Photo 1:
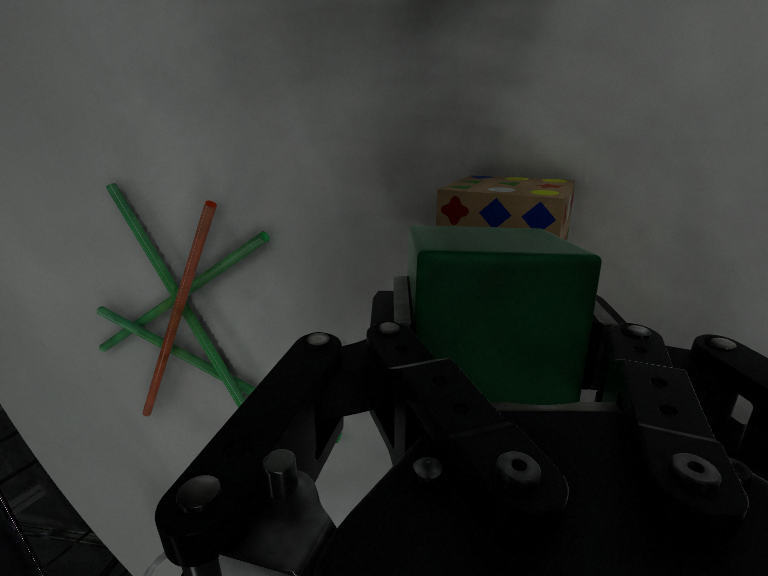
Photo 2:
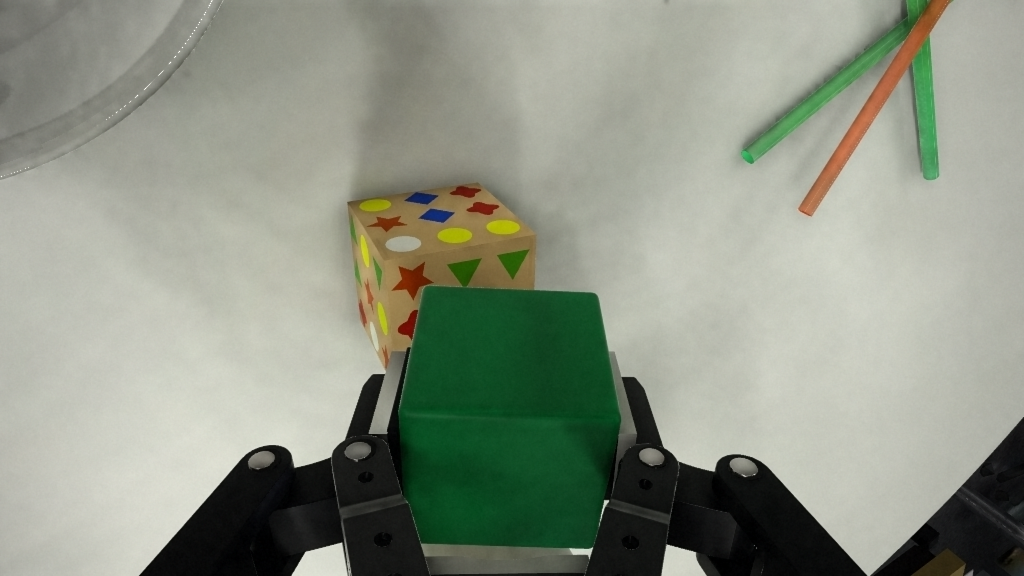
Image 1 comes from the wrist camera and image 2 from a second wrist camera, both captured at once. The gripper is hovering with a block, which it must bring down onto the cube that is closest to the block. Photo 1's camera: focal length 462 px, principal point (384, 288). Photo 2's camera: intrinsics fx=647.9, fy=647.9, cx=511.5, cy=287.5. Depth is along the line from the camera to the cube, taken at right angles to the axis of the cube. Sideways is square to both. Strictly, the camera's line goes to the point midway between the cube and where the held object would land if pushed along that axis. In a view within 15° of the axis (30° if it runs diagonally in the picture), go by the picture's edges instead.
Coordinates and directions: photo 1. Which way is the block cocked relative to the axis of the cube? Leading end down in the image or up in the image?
Down

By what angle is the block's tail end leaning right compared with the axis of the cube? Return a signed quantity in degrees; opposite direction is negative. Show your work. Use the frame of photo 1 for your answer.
Leading end at (471, 290)
30 mm back along its center line: (487, 317)
If it were straight, that would be at (447, 321)
The difference has a component of 38.2 px right
At about 3.06 px/mm, that's 38.2 / 3.06 = 12.5 mm
Its tail end leans asin(12.5 / 30) = 25° that way, so its leading end points left
So: 25

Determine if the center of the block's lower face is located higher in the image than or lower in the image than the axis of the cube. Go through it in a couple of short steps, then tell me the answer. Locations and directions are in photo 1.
Leading end at (471, 290), cube at (492, 254)
Gap along the axis ≈ 32.6 mm
Pushed straight on, it lands at (490, 266)
Its miss has a component of 12.0 px down in the image
Scale that way ≈ 2.17 px/mm
Offset = 12.0 / 2.17 = 5.5 mm
So: Lower

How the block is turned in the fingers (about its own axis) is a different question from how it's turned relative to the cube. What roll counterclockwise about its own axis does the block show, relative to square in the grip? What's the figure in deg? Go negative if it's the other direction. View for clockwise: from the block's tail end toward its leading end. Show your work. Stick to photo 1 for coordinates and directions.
Across its leading end, its midline runs from (406, 289) to (535, 292)
Square in the fingers, that would run from (406, 290) to (535, 291)
So it's rolled about 1° clockwise
So: -1

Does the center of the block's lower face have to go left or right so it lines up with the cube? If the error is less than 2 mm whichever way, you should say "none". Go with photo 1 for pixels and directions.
none
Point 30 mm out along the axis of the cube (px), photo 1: (475, 275)
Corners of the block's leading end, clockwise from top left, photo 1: (409, 224), (543, 228), (528, 352), (404, 348)
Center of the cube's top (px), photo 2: (466, 316)
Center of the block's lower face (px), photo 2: (506, 353)
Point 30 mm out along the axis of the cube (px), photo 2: (501, 363)
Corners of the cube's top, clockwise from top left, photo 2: (383, 261), (538, 233), (533, 360), (395, 396)
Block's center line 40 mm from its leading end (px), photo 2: (505, 456)
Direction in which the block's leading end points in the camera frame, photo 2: [0.00, -0.57, 0.82]
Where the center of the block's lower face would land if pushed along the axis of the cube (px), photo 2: (467, 302)

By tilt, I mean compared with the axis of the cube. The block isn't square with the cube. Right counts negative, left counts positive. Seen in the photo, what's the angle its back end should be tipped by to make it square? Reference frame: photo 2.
-24°

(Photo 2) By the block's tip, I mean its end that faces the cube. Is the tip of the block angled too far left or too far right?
Too far right

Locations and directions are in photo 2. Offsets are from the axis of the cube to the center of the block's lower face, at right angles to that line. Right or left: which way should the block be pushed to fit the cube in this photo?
It should be pushed to the left.
